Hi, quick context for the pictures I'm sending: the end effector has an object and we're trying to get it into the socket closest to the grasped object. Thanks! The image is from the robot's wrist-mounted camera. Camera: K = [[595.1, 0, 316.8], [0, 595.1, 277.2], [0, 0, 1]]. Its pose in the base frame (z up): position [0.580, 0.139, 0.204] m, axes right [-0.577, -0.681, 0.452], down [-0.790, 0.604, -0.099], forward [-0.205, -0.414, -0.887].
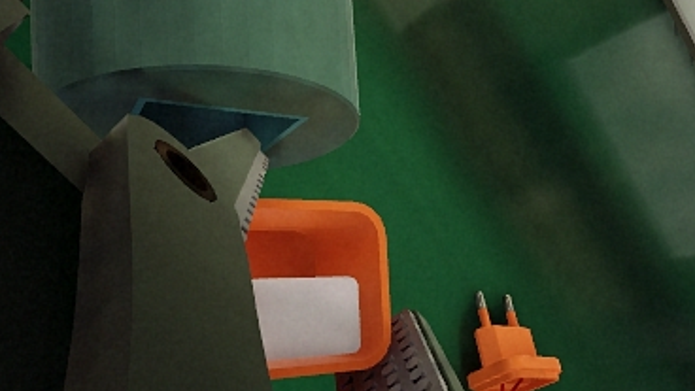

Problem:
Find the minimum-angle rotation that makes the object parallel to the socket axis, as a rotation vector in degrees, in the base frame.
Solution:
[1, 2, 0]

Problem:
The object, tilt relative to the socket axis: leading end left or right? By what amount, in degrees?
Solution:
0.5 degrees right

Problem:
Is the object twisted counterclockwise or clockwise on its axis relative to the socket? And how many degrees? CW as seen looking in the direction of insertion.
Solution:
1.7 degrees counterclockwise
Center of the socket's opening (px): (204, 135)
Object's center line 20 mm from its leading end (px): (282, 307)
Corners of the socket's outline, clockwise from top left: (146, 101), (299, 119), (247, 160), (119, 149)

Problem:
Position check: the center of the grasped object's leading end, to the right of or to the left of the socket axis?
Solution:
Right

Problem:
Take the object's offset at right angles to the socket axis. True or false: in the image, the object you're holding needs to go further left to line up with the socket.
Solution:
True
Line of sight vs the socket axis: 71.6 degrees

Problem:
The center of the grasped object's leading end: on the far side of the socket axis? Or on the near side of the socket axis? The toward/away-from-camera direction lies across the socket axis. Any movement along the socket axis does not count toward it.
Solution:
Near side

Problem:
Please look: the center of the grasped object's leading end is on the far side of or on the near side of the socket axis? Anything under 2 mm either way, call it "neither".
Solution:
Near side

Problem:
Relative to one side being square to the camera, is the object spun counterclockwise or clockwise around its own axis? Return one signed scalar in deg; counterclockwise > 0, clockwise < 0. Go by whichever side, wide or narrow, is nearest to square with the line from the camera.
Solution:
-22.3
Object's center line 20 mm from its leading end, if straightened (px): (283, 307)

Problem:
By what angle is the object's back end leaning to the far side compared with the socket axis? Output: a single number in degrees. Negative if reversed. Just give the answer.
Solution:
2.1

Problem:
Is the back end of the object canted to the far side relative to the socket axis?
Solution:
Yes
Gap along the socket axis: 21.9 mm

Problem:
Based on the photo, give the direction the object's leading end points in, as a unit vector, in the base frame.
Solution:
[0.81, -0.59, 0.04]

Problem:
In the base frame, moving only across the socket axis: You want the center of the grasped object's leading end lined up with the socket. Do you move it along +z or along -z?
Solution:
-z
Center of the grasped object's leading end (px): (278, 213)
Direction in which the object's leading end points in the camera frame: [-0.05, -1.00, 0.05]
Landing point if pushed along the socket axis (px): (272, 113)
